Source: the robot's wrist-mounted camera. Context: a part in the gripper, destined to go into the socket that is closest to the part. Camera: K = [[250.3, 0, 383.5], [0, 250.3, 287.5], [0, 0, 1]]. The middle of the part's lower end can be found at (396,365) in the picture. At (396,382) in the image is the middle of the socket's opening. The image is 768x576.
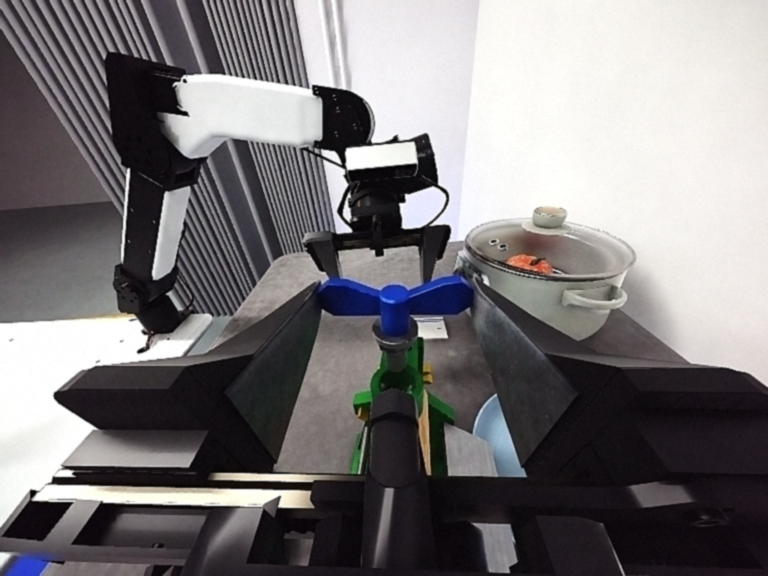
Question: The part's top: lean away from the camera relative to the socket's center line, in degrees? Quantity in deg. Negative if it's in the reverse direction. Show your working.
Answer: If it were straight, the part would be seen about 40° from end-on
It's seen about 39° from end-on
Its top leans 40 - 39 = 1° nearer to the camera, so its lower end points further from the camera
Final answer: -1
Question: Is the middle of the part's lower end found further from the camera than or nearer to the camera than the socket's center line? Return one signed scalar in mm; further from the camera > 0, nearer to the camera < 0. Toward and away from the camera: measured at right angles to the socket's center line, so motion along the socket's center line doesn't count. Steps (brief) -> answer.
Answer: Lower end at (396,365), socket at (396,382)
Gap along the axis ≈ 2.9 mm
Pushed straight in, it lands at (396,368)
Its miss has a component of 14.5 px further from the camera
Scale that way ≈ 1.45 px/mm
Offset = 14.5 / 1.45 = 10.0 mm
Final answer: 10.0
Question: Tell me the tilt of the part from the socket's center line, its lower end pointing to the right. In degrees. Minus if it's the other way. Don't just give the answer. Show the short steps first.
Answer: Lower end at (396,365)
50 mm back along its center line: (394,296)
If it were straight, that would be at (391,295)
The difference has a component of 2.9 px to the right
At about 2.09 px/mm, that's 2.9 / 2.09 = 1.4 mm
Its top leans asin(1.4 / 50) = 2° that way, so its lower end points to the left
Final answer: -2
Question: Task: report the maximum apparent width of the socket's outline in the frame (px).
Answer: 36 px
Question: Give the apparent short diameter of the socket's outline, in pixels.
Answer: 31 px
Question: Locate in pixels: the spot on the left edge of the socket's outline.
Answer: (378,383)
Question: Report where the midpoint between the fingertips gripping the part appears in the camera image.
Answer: (394,287)
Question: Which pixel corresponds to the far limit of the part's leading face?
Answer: (395,357)
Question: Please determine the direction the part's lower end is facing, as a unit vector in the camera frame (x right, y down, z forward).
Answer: [0.04, 0.83, 0.56]
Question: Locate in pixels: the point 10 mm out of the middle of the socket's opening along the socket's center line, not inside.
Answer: (395,371)
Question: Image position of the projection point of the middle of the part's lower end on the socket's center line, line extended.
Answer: (396,379)
